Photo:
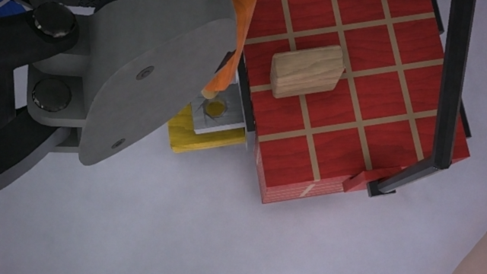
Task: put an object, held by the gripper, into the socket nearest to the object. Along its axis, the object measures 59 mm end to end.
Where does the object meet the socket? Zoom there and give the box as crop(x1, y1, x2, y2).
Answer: crop(160, 30, 260, 130)
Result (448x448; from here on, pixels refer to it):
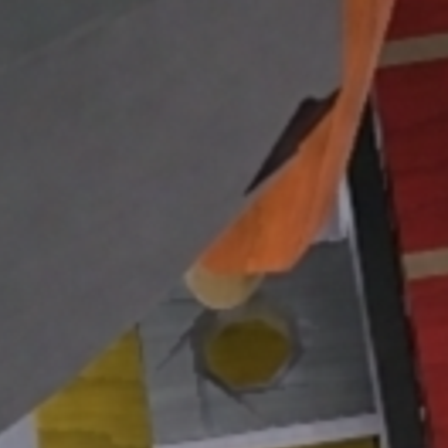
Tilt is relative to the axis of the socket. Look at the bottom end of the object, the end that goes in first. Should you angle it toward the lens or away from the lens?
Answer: away
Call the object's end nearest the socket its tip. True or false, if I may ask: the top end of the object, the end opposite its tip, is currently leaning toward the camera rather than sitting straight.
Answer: False
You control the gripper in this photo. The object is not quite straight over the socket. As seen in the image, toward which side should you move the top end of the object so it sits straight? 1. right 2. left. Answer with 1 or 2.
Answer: 2
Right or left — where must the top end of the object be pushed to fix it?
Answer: It must be pushed to the left.
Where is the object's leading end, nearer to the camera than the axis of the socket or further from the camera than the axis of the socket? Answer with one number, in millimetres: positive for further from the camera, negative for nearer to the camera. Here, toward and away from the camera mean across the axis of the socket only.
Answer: 1.2
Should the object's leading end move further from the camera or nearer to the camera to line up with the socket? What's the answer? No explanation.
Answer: Nearer
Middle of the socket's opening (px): [245, 341]
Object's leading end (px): [217, 292]
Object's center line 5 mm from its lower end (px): [223, 263]
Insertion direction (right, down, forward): [0.01, 0.22, 0.98]
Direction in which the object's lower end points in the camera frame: [-0.16, 0.37, 0.91]
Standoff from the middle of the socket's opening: 11.2 mm
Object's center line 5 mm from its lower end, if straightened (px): [213, 273]
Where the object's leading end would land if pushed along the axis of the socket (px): [227, 331]
